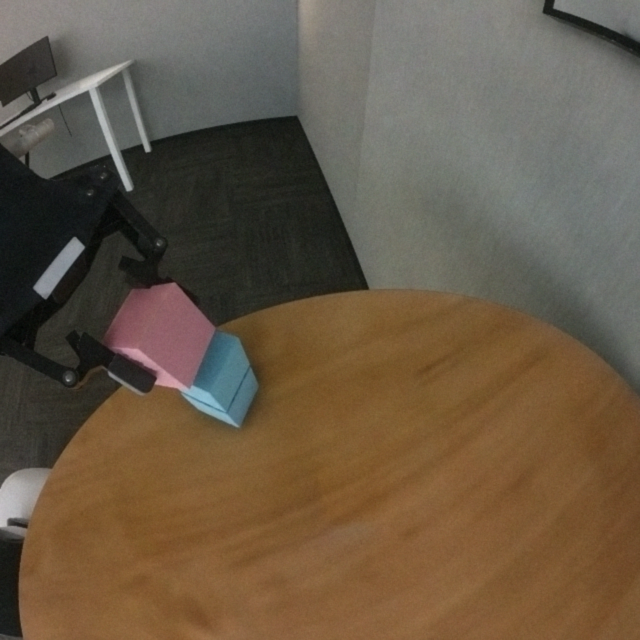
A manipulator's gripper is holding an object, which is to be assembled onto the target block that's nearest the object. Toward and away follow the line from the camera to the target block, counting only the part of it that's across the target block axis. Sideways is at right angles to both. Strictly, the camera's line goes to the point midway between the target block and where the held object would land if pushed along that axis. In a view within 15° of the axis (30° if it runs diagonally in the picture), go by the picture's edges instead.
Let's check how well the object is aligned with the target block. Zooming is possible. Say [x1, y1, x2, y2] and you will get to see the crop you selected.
[70, 280, 240, 450]
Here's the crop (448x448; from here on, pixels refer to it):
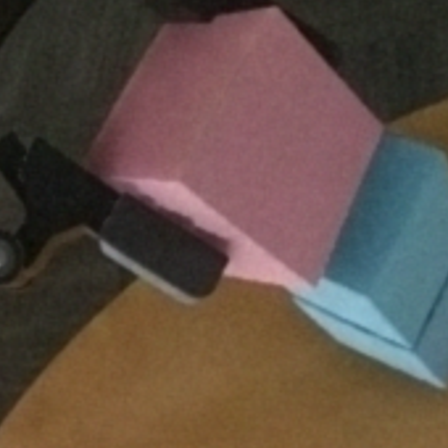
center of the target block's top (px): [334, 192]
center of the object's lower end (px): [288, 201]
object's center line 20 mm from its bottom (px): [211, 132]
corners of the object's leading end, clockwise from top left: [268, 128], [386, 126], [317, 292], [200, 271]
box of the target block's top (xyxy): [228, 98, 446, 300]
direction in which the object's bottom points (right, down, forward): [0.31, 0.59, 0.74]
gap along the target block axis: 7 mm
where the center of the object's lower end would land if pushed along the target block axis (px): [303, 219]

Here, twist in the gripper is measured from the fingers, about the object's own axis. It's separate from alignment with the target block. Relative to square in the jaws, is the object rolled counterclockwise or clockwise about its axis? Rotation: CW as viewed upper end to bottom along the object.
counterclockwise

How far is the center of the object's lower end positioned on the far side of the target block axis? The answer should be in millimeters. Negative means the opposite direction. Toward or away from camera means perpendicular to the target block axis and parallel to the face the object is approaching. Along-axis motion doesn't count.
-1

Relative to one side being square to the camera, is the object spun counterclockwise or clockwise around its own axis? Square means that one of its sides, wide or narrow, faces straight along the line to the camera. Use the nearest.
counterclockwise

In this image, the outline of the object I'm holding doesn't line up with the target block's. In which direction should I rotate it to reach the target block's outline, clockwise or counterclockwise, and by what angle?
Clockwise, 8.7°.

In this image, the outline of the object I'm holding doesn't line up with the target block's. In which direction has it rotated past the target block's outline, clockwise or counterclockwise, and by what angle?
Counterclockwise, 8.7°.

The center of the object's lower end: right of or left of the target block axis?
left

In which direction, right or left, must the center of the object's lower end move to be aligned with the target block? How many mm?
7 mm right

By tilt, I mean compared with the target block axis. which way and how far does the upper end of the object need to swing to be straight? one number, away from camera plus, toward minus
-18.0°

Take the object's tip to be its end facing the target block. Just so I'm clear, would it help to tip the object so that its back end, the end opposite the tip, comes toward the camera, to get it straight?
Yes

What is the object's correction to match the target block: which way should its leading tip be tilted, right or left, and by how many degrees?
Left, 9.3 degrees

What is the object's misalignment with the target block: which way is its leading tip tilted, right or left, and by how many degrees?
Right, 9.3 degrees
